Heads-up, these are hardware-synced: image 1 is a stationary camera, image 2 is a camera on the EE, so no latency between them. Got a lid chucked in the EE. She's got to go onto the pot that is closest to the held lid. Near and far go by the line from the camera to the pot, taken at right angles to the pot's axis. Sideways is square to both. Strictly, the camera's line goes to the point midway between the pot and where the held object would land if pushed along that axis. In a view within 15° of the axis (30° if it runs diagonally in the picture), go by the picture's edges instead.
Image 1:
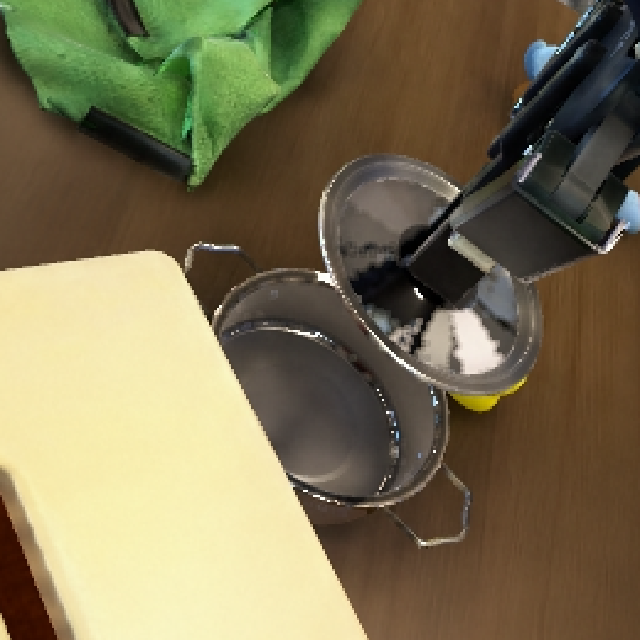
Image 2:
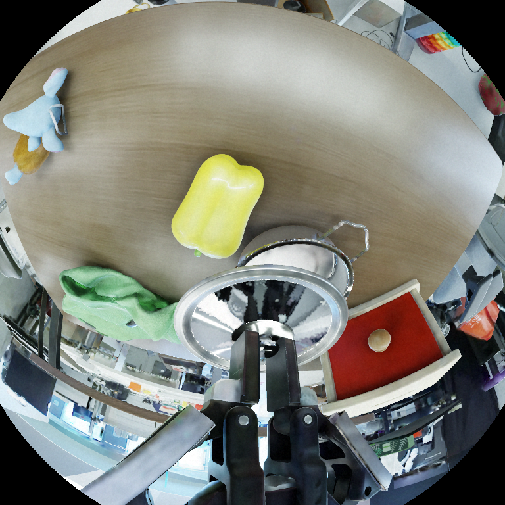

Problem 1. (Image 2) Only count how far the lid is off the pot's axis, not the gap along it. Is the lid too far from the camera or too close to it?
Too close to the camera, by 19.0 mm.
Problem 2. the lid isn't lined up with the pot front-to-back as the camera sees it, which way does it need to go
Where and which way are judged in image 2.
back, away from the camera
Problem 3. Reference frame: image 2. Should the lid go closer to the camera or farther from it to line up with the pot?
Farther
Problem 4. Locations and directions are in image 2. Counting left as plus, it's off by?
22.2 mm
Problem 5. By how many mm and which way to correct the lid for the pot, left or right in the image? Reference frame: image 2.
22.2 mm right
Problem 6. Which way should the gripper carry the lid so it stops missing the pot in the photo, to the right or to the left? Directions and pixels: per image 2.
It should carry it to the right.
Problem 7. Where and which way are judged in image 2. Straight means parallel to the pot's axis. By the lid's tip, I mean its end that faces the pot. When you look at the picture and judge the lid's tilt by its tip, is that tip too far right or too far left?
The tip is too far left.
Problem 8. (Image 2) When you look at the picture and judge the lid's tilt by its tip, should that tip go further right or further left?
The tip should go further right.
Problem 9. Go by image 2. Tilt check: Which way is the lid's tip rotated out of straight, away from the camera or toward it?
The tip is rotated 5.1° away from the camera.
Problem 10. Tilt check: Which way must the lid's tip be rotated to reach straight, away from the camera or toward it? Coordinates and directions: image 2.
The tip must be rotated 5.1° toward the camera.
